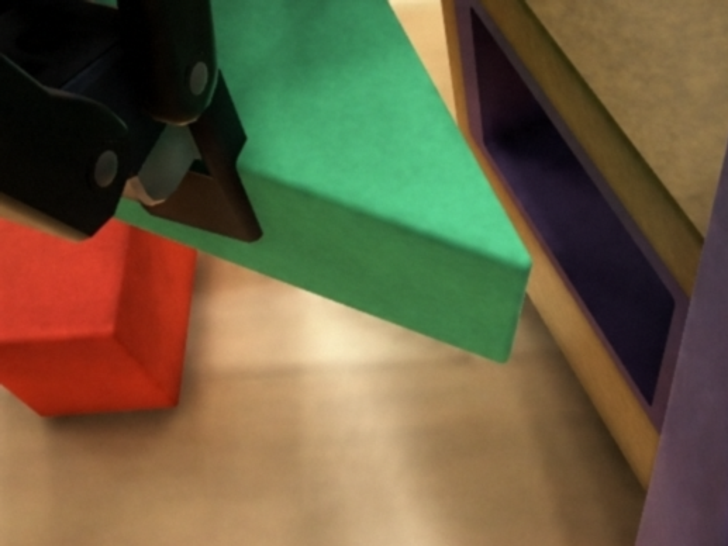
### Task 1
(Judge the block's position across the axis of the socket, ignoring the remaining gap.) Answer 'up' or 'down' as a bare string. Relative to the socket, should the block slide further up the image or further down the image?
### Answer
down
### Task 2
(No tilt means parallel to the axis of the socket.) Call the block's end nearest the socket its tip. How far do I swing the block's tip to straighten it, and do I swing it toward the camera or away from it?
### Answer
3°, toward the camera
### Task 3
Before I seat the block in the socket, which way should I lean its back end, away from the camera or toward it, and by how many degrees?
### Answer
Away from the camera, by 3 degrees.
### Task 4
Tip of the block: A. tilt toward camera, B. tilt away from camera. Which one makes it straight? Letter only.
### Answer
A
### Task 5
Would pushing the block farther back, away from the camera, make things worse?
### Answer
No
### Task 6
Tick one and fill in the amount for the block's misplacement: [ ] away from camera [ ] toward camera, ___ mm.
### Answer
Toward camera, 15.8 mm
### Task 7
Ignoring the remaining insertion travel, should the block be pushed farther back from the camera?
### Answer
Yes.
